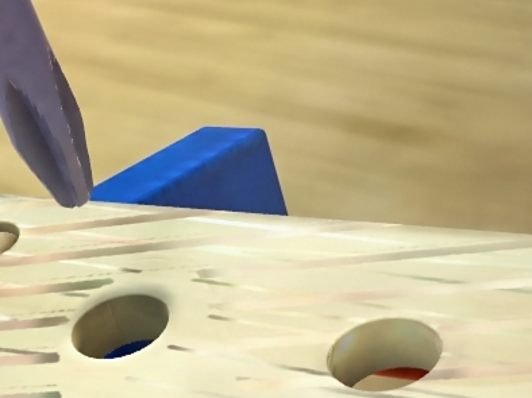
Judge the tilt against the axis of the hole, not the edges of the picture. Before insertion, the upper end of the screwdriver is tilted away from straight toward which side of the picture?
Left

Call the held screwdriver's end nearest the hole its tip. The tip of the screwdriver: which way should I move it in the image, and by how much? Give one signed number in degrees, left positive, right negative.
3°

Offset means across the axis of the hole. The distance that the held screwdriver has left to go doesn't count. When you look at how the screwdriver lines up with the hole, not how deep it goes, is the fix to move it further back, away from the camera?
Yes
